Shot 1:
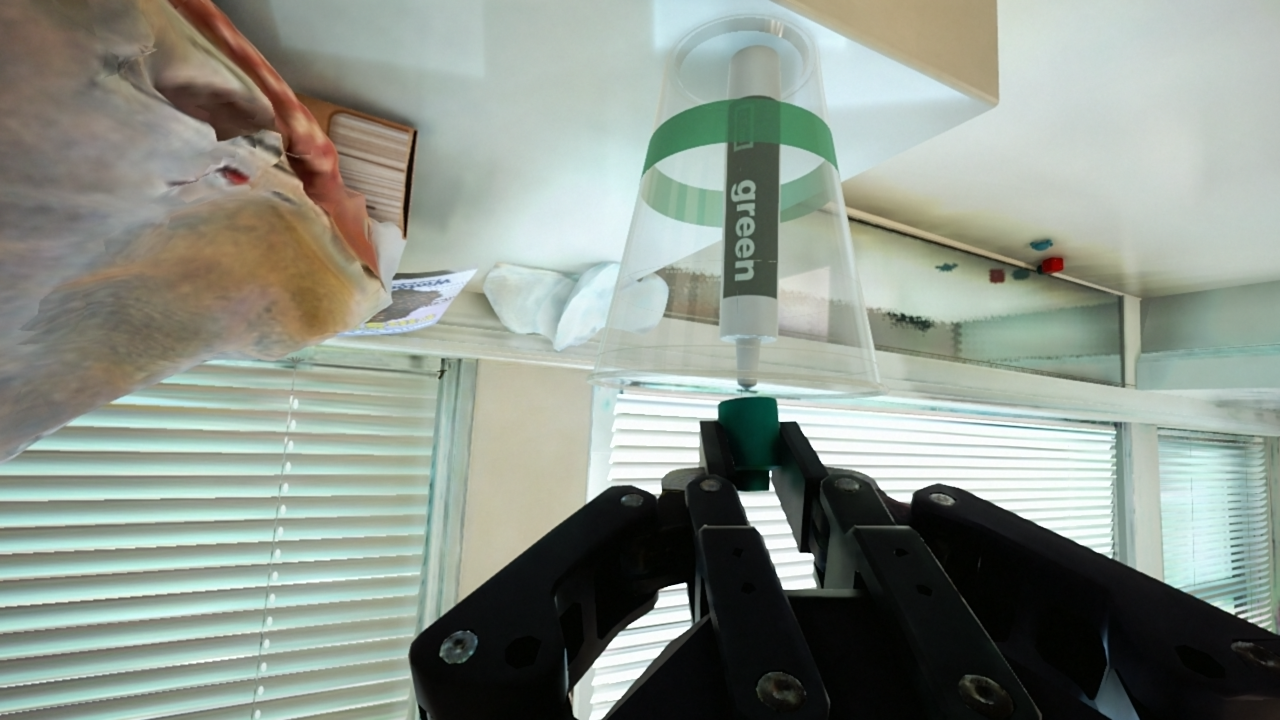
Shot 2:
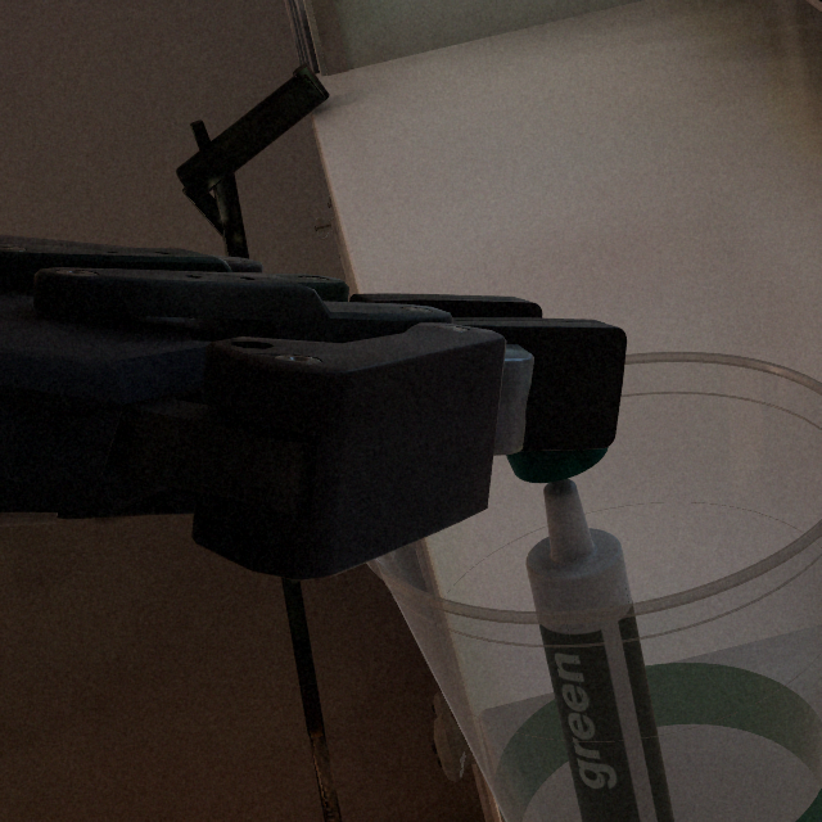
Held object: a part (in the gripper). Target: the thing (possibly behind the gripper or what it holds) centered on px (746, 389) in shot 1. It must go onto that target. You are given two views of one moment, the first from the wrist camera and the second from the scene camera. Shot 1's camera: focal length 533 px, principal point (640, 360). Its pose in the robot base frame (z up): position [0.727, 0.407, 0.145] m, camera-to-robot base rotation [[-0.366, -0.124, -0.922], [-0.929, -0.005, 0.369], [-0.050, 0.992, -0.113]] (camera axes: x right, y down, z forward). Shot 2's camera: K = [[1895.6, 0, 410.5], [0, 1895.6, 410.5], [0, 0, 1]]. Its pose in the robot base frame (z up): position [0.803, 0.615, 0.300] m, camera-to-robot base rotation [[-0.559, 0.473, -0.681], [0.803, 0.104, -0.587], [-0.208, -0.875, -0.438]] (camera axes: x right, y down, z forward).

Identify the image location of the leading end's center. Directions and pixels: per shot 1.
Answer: (746, 401)

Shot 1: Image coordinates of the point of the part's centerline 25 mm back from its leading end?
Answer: (751, 483)

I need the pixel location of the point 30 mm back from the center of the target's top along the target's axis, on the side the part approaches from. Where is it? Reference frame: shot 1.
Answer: (744, 488)

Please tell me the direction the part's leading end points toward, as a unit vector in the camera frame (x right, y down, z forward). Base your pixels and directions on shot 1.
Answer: [0.00, -0.96, 0.27]

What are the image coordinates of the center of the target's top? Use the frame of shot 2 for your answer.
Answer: (558, 480)

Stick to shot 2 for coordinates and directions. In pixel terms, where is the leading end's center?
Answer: (561, 458)

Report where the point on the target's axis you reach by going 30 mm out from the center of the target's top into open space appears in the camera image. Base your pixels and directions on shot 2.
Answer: (528, 331)

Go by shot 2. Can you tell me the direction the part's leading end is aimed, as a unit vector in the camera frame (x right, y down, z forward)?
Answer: [0.36, 0.81, 0.46]

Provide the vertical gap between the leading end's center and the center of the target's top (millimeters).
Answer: 4 mm

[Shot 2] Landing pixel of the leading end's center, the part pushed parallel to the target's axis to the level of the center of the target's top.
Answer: (565, 475)

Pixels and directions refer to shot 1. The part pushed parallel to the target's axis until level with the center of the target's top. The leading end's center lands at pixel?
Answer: (747, 389)

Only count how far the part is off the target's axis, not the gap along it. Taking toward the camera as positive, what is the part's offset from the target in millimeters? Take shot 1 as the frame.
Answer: -2 mm

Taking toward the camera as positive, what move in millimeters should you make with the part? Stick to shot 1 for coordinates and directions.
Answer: 2 mm

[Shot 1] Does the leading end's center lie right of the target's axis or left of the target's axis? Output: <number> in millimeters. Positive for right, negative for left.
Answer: 0

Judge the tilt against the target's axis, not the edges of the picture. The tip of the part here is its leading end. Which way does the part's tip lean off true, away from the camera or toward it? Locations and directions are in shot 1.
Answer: Away

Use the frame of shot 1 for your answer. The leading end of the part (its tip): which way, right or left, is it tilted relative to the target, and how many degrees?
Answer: Left, 4.6°

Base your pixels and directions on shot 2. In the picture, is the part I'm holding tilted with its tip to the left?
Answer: No

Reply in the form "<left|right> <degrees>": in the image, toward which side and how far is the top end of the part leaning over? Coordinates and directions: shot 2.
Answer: left 9.2

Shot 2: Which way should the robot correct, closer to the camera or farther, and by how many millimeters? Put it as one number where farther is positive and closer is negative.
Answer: -1 mm

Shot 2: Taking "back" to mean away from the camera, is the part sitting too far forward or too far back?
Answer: too far back
